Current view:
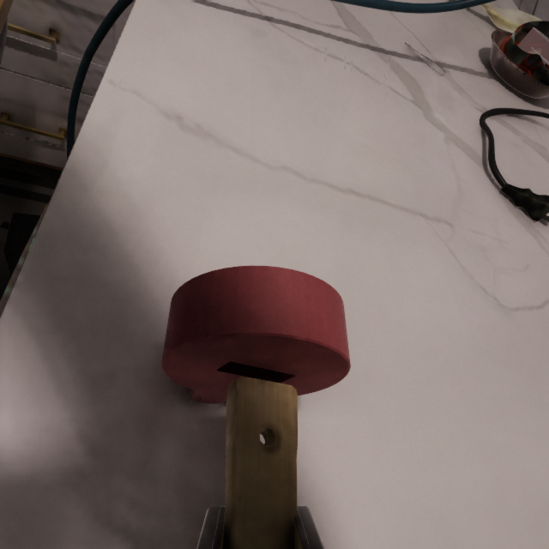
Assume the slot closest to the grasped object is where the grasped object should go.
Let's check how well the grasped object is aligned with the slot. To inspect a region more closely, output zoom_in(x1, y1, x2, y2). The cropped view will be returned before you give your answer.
zoom_in(150, 339, 360, 549)
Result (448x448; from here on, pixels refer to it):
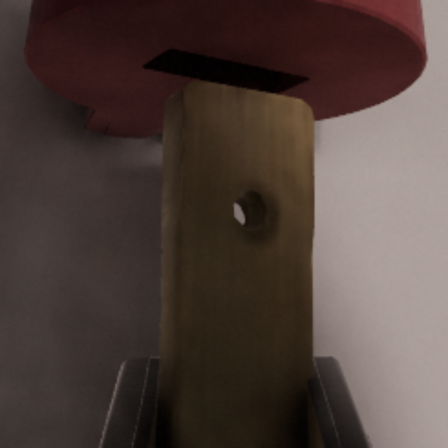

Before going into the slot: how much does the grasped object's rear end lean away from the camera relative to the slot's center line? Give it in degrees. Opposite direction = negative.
-1

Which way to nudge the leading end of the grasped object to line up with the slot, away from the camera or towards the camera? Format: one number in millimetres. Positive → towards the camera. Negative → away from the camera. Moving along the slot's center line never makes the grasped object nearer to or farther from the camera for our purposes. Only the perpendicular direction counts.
-2.8
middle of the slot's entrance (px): [227, 73]
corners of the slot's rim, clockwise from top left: [139, 67], [169, 47], [311, 78], [277, 94]
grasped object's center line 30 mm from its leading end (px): [240, 290]
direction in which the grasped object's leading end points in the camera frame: [-0.02, -0.83, 0.56]
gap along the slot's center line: 4.6 mm
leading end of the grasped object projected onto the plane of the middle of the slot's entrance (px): [240, 67]
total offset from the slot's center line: 3.6 mm
